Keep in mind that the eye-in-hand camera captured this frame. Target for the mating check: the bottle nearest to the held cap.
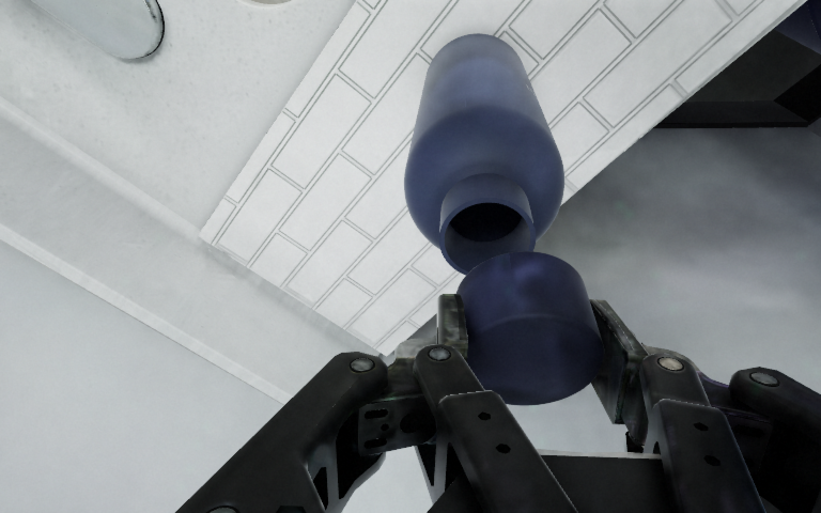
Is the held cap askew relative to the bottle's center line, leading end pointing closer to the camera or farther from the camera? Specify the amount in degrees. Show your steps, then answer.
If it were straight, the held cap would be seen about 39° from end-on
It's seen about 46° from end-on
Its tail end leans 46 - 39 = 7° farther from the camera, so its leading end points closer to the camera
So: 7° closer
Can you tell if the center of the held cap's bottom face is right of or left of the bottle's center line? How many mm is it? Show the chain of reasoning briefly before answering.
Leading end at (519, 298), bottle at (487, 240)
Gap along the axis ≈ 31.2 mm
Pushed straight on, it lands at (511, 248)
Its miss has a component of 23.3 px right
Scale that way ≈ 2.66 px/mm
Offset = 23.3 / 2.66 = 8.8 mm
So: 8.8 mm right
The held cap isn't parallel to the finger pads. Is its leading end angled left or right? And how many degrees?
0°
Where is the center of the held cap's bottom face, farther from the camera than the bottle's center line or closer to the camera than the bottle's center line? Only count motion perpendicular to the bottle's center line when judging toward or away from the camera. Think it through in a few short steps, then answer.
Leading end at (519, 298), bottle at (487, 240)
Gap along the axis ≈ 31.2 mm
Pushed straight on, it lands at (511, 248)
Its miss has a component of 10.3 px farther from the camera
Scale that way ≈ 2.21 px/mm
Offset = 10.3 / 2.21 = 4.7 mm
So: Farther
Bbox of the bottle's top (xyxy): [439, 198, 535, 279]
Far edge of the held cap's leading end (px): (522, 340)
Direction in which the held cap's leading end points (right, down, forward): [0.04, -0.65, 0.76]
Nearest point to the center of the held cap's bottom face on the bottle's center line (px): (490, 290)
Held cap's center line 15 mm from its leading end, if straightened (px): (523, 329)
